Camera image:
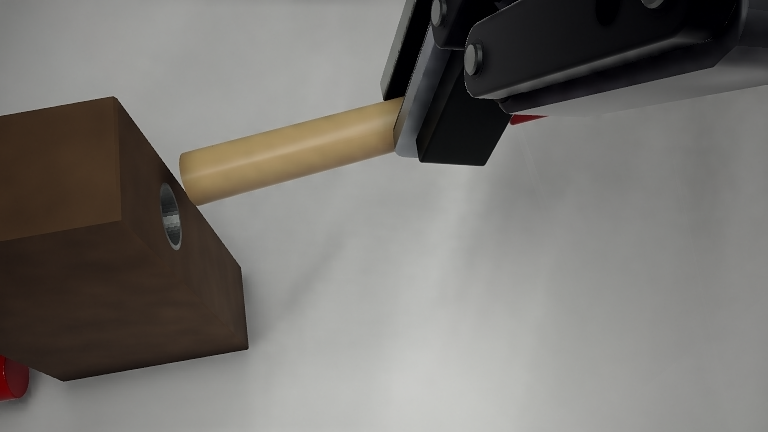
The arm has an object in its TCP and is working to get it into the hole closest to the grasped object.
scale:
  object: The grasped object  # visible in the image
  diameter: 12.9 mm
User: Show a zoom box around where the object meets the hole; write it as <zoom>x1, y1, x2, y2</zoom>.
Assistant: <zoom>100, 60, 380, 340</zoom>
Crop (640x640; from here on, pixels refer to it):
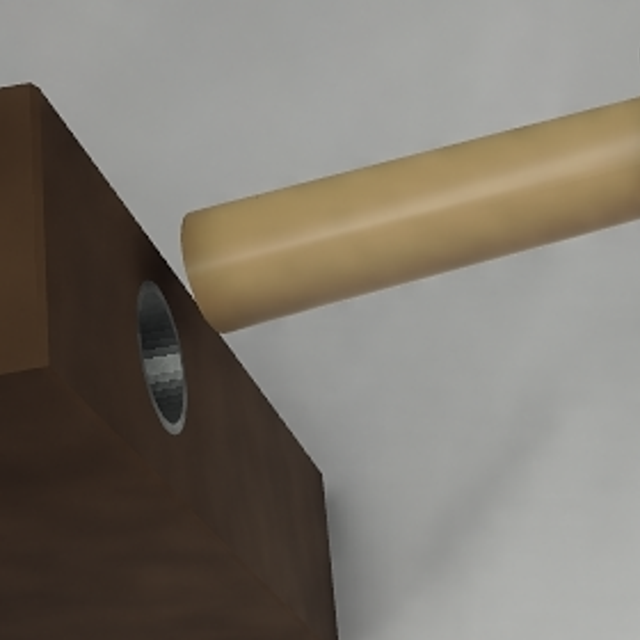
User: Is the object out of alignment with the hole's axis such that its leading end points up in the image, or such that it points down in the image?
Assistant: Down
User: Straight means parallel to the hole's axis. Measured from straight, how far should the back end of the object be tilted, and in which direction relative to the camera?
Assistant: 6°, away from the camera
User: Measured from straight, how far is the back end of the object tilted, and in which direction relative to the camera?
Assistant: 6°, toward the camera
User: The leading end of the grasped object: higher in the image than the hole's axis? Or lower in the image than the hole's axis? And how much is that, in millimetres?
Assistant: 8 mm higher
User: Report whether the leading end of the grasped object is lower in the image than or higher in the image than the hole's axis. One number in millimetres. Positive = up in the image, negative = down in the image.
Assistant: 8
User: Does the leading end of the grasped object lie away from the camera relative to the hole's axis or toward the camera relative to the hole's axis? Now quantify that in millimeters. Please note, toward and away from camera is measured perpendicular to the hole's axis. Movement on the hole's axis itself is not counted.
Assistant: 5 mm away
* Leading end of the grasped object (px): [208, 272]
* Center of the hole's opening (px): [162, 357]
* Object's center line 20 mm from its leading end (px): [393, 223]
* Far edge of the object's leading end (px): [228, 269]
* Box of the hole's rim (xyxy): [140, 290, 183, 424]
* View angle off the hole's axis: 75°
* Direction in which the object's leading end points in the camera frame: [-0.96, 0.24, 0.11]
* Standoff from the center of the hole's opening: 5 mm
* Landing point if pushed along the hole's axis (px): [161, 281]
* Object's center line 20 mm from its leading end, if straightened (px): [400, 239]
